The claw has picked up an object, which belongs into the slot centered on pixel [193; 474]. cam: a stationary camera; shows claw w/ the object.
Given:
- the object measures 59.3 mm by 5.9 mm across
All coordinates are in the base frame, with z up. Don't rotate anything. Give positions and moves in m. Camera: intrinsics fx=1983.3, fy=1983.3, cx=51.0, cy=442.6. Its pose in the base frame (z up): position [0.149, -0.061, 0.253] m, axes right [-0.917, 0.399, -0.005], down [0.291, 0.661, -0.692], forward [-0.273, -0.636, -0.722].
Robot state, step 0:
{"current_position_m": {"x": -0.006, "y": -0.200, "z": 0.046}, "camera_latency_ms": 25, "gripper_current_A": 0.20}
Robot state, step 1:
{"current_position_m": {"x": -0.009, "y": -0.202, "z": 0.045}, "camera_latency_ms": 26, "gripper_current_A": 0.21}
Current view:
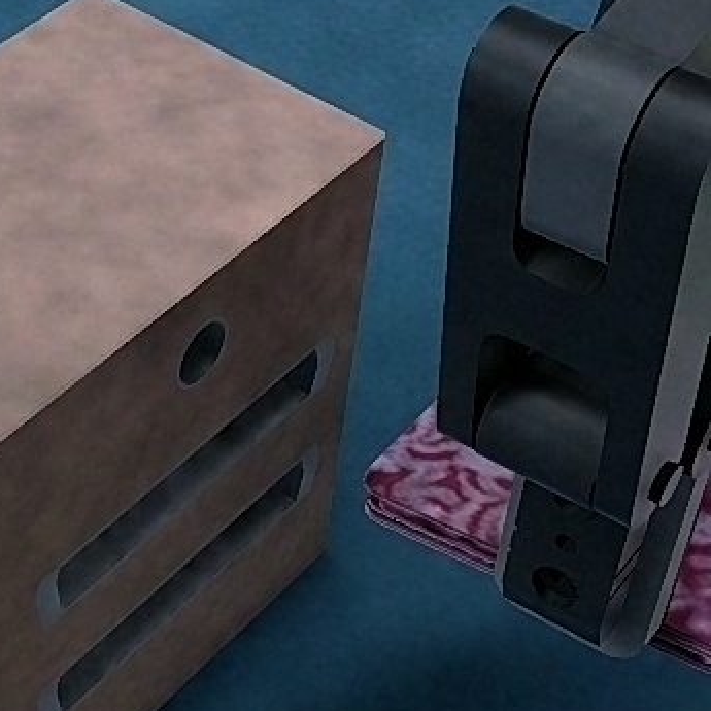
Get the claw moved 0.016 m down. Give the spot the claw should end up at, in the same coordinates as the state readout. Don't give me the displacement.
{"x": -0.009, "y": -0.202, "z": 0.029}

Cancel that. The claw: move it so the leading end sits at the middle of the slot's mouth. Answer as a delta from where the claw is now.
{"x": 0.039, "y": -0.010, "z": -0.011}
